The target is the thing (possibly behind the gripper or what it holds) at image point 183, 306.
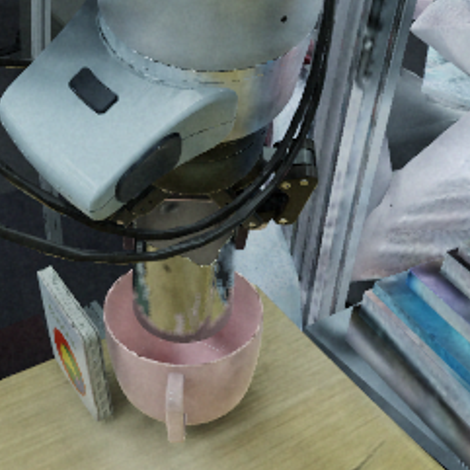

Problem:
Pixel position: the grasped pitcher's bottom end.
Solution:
(182, 301)

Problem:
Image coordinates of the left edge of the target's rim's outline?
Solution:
(106, 305)

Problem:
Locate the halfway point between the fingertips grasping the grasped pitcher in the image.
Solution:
(184, 239)

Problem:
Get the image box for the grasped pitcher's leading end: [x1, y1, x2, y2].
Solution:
[132, 264, 233, 343]

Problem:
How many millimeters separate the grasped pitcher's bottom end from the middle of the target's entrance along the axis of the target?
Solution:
13.1 mm

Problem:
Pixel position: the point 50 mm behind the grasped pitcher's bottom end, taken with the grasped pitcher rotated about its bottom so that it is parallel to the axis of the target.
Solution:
(183, 247)

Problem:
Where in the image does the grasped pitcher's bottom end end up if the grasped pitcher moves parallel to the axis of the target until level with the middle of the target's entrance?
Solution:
(182, 314)

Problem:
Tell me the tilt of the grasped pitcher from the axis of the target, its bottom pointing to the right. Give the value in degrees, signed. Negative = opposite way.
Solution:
-1

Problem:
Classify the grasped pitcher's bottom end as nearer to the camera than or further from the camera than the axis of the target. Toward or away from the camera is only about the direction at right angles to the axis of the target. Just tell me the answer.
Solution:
Nearer

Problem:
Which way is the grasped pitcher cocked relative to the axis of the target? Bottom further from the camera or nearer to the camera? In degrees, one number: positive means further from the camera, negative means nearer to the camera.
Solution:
+8

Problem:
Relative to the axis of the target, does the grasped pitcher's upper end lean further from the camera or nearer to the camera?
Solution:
Nearer
